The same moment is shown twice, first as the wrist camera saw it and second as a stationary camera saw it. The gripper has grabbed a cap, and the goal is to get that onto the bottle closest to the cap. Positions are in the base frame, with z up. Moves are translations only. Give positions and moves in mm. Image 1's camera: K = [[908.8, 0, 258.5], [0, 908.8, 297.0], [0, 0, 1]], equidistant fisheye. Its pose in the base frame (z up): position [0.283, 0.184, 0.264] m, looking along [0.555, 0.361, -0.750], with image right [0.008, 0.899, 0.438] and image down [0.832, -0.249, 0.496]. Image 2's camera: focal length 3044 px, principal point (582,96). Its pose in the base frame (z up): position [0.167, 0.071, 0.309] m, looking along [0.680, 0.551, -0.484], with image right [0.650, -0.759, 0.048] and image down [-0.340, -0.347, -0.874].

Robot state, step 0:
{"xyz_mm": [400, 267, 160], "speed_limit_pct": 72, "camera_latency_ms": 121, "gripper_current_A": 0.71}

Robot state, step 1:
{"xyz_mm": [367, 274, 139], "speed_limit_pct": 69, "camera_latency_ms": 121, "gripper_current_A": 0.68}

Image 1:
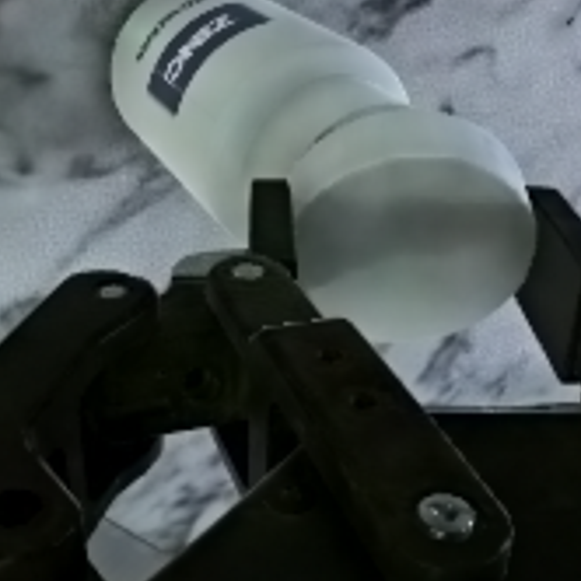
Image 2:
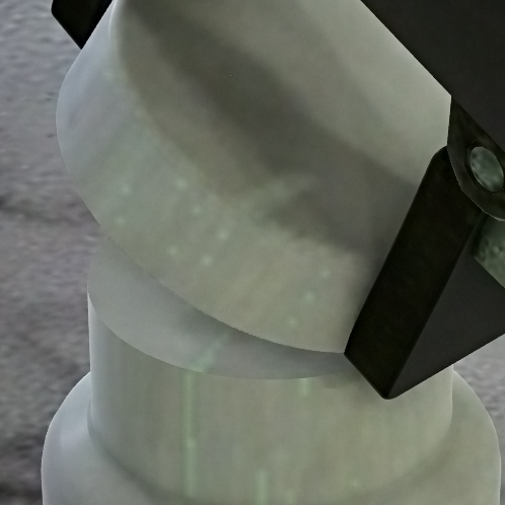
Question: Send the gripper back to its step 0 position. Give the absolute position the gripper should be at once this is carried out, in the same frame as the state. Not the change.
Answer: [400, 267, 160]

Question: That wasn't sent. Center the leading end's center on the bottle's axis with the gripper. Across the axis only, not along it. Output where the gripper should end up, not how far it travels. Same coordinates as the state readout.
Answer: [371, 275, 139]
